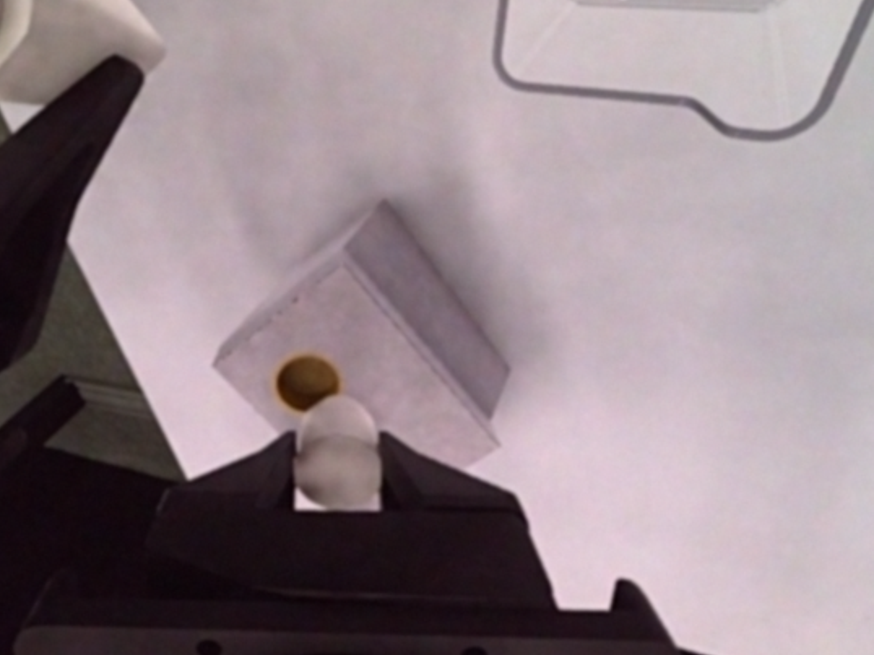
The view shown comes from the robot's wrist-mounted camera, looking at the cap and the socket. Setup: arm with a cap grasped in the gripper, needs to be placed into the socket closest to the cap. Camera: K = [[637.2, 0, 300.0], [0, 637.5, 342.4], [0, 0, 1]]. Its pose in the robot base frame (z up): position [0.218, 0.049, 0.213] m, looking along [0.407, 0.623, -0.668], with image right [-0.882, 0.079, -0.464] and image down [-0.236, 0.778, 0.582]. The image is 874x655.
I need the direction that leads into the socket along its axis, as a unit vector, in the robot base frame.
[0.42, 0.26, -0.87]
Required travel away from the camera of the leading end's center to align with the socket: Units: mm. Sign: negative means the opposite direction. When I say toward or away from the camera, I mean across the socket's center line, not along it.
4
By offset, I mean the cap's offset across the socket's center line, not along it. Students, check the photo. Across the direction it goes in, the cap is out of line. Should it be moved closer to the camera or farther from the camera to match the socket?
Farther
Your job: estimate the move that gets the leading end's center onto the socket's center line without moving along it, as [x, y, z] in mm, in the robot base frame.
[10.2, 2.9, 5.9]
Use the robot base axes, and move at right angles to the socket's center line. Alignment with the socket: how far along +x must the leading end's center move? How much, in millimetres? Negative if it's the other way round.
10
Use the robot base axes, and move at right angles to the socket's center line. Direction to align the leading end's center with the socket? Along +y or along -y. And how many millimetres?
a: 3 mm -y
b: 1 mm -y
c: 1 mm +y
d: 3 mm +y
d
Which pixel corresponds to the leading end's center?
(337, 427)
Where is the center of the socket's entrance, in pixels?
(307, 384)
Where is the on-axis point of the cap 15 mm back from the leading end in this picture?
(337, 452)
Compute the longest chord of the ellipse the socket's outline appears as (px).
64
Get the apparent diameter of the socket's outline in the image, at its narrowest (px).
56
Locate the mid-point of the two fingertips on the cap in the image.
(337, 448)
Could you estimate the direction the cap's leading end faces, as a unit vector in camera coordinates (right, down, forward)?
[0.05, -0.39, 0.92]
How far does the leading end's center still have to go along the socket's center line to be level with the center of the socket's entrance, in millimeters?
38 mm
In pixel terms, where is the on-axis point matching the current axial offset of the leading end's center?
(303, 436)
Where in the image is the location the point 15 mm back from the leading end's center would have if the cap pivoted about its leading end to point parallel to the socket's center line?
(338, 453)
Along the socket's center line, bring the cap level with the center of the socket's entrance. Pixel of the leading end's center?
(337, 376)
